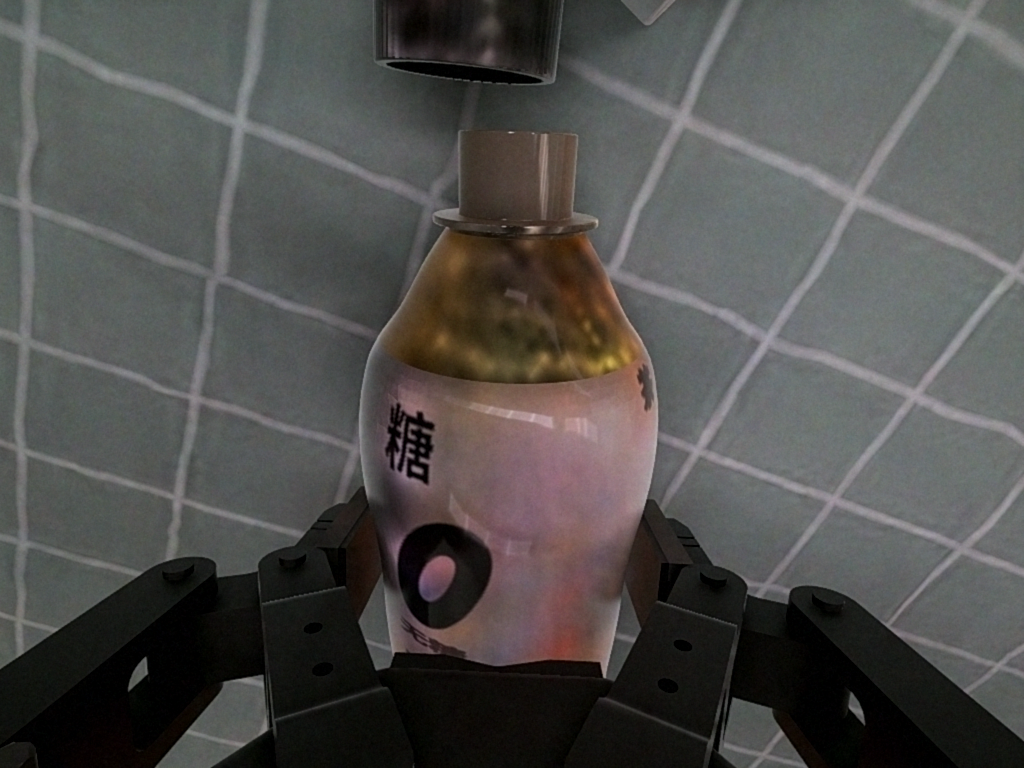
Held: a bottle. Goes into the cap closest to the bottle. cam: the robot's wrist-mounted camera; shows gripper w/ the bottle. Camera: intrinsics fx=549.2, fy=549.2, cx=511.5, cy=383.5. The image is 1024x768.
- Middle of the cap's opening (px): (465, 73)
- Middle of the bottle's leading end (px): (518, 132)
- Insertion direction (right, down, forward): [0.09, -0.91, -0.42]
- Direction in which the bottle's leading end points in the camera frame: [0.03, -0.92, -0.39]
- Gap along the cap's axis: 8.7 mm
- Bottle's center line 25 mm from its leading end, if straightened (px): (507, 267)
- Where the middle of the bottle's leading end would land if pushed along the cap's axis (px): (522, 78)
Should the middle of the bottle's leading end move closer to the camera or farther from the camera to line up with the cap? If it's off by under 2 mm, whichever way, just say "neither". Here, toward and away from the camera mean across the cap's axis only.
neither
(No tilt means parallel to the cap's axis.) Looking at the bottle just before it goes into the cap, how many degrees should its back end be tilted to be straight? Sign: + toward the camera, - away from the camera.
-1.6°
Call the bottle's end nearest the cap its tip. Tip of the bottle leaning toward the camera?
No
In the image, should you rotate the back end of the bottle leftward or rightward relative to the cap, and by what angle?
Leftward, 3.3°
